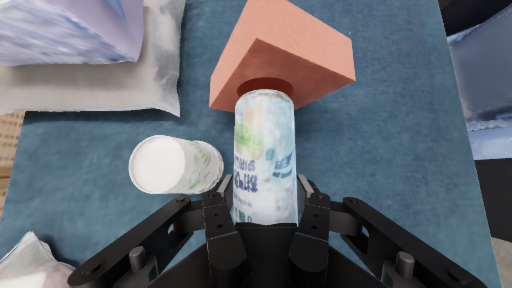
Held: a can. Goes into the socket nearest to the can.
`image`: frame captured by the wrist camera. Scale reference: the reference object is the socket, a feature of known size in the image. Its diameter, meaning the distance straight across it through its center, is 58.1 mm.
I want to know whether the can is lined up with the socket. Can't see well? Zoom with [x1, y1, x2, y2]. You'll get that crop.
[130, 20, 350, 240]
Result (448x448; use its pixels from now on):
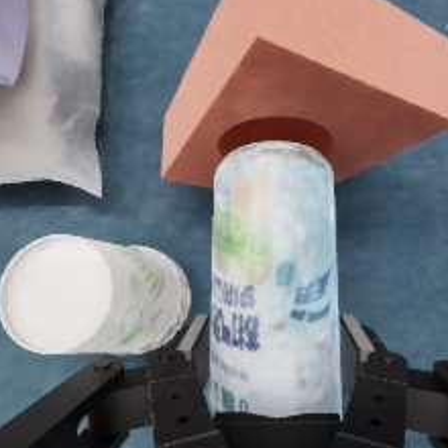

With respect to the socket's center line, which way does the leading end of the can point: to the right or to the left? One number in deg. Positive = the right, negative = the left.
0

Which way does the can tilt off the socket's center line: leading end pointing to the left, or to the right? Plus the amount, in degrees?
0 deg

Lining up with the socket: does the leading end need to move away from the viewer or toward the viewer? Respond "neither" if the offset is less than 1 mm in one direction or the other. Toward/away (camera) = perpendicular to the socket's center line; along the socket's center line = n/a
away

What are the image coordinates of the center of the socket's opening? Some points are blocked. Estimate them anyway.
(275, 149)

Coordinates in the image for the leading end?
(273, 165)

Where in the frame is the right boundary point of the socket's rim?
(333, 147)

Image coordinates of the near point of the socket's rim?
(275, 116)

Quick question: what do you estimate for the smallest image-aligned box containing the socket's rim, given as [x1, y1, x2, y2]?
[217, 116, 334, 172]

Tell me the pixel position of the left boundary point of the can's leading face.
(222, 166)

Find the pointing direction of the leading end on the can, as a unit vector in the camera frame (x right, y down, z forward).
[0.00, -0.99, 0.17]

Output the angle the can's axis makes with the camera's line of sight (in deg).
66

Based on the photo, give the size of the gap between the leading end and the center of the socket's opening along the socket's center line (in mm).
12.6

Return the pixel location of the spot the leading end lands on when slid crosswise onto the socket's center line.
(275, 172)

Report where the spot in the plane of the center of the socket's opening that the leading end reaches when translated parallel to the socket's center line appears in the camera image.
(273, 140)
